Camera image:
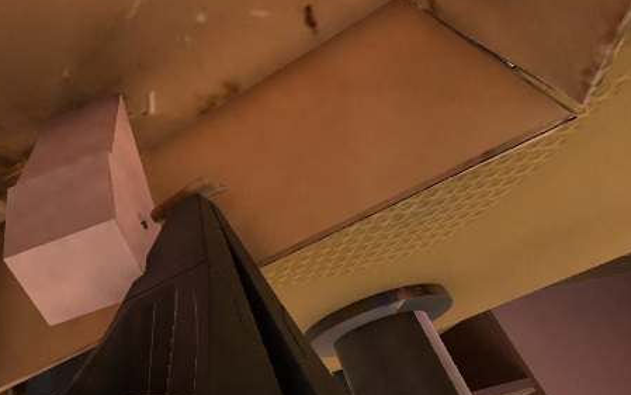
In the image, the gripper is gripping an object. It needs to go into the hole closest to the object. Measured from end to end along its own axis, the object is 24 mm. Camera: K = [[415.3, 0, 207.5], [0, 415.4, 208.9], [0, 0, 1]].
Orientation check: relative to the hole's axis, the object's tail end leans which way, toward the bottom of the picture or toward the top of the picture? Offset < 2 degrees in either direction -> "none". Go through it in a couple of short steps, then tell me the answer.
Leading end at (152, 217)
20 mm back along its center line: (211, 188)
If it were straight, that would be at (215, 194)
The difference has a component of 7.6 px toward the top of the picture
At about 3.43 px/mm, that's 7.6 / 3.43 = 2.2 mm
Its tail end leans asin(2.2 / 20) = 6° that way, so its leading end points toward the bottom of the picture
Answer: up
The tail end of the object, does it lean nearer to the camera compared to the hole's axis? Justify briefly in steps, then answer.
If it were straight, the object would be seen about 77° from end-on
It's seen about 69° from end-on
Its tail end leans 77 - 69 = 8° nearer to the camera, so its leading end points further from the camera
Answer: yes
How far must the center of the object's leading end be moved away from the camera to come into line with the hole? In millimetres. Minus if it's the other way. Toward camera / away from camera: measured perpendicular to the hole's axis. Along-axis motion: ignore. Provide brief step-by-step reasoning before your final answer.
Leading end at (152, 217), hole at (142, 220)
Gap along the axis ≈ 1.5 mm
Pushed straight in, it lands at (148, 219)
Its miss has a component of 6.0 px further from the camera
Scale that way ≈ 0.84 px/mm
Offset = 6.0 / 0.84 = 7.1 mm
Answer: -7.1
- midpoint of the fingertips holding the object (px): (197, 203)
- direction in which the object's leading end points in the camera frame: [-0.87, 0.43, 0.23]
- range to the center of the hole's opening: 11.9 cm
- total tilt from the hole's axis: 10 degrees
